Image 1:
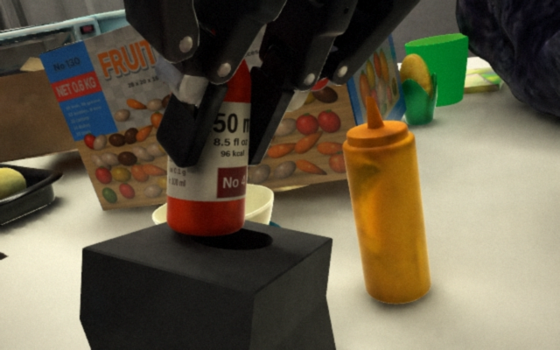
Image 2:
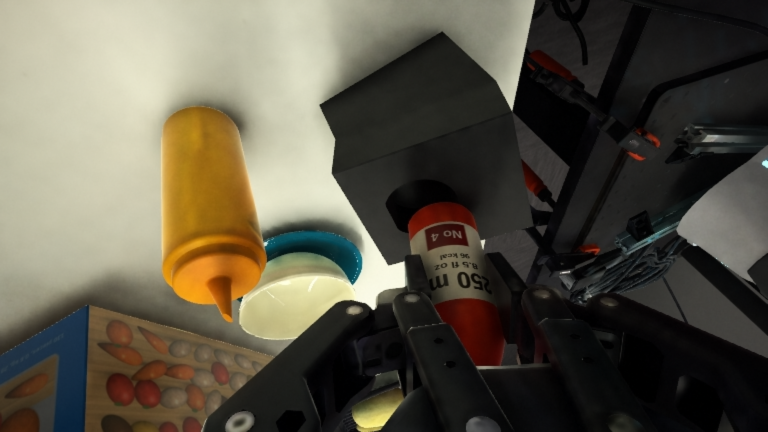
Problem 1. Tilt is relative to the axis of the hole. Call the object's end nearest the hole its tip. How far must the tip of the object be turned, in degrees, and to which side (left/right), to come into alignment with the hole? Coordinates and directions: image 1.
3 degrees, left
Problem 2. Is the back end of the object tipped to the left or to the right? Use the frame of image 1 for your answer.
left
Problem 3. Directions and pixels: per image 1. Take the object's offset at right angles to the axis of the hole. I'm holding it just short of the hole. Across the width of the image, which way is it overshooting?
To the left.
